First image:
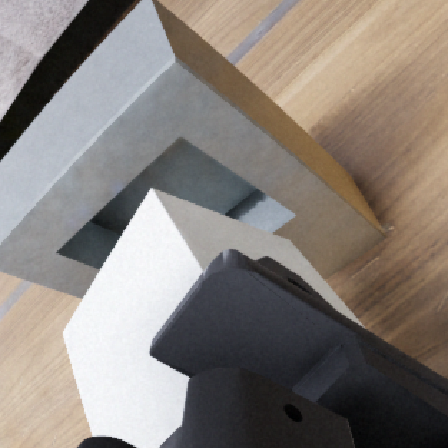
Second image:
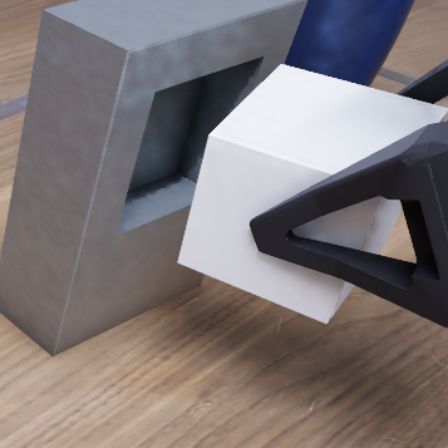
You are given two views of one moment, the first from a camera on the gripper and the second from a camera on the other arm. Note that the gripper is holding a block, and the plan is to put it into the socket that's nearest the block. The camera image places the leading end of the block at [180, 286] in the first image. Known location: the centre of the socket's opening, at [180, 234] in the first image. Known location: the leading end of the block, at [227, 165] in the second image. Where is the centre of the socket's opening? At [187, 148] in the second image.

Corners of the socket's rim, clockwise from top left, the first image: [55, 253], [180, 136], [296, 215], [180, 298]
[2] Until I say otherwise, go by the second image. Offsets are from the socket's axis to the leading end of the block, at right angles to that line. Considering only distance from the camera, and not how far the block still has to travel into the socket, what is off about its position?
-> It is too close to the camera
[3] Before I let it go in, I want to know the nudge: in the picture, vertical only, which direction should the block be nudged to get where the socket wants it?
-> Down
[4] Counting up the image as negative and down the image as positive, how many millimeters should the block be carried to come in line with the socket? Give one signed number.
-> +1.5 mm
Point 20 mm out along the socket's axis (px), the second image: [223, 167]
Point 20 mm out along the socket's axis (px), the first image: [192, 275]
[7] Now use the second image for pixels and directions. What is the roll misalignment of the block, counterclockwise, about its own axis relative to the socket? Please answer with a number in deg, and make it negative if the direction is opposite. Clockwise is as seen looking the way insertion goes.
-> +7.7
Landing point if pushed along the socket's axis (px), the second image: [184, 142]
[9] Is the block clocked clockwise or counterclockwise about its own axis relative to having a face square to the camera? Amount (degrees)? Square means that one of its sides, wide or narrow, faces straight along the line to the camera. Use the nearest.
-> 34.7° counterclockwise
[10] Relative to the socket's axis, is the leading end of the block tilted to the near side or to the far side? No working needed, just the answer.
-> Near side
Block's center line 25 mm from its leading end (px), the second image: [285, 185]
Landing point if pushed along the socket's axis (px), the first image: [167, 236]
